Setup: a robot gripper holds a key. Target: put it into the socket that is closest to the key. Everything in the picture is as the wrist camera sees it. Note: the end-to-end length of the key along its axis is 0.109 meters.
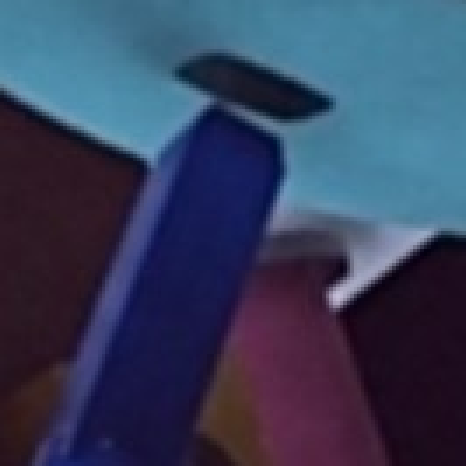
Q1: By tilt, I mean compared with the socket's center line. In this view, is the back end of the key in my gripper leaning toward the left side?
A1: Yes
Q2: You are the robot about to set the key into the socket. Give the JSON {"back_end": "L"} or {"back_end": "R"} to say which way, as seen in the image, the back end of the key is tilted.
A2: {"back_end": "L"}
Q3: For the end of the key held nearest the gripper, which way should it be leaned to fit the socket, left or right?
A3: right
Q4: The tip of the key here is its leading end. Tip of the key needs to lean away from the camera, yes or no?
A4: No
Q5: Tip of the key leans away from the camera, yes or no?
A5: Yes
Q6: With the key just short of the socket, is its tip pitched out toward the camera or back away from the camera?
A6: Back away from the camera
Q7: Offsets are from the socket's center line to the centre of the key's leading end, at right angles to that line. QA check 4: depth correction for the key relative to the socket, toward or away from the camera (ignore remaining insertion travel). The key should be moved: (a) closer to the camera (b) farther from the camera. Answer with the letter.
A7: a
